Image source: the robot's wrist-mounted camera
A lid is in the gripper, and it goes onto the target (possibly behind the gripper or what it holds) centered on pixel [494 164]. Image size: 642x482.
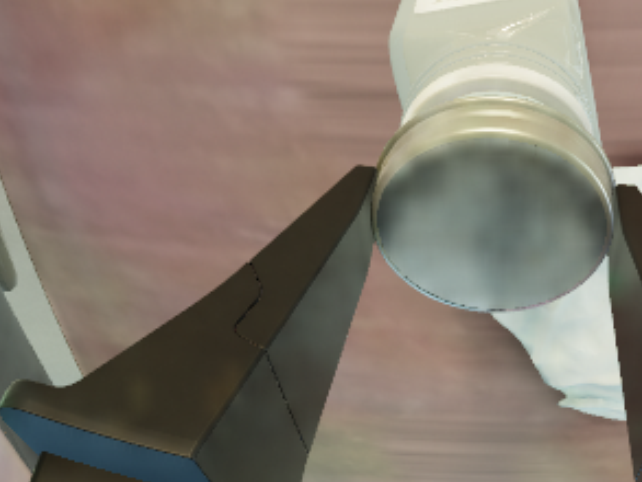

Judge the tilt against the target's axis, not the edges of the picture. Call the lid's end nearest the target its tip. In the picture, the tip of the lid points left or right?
right
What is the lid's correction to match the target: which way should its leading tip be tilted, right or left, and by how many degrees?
Left, 2 degrees
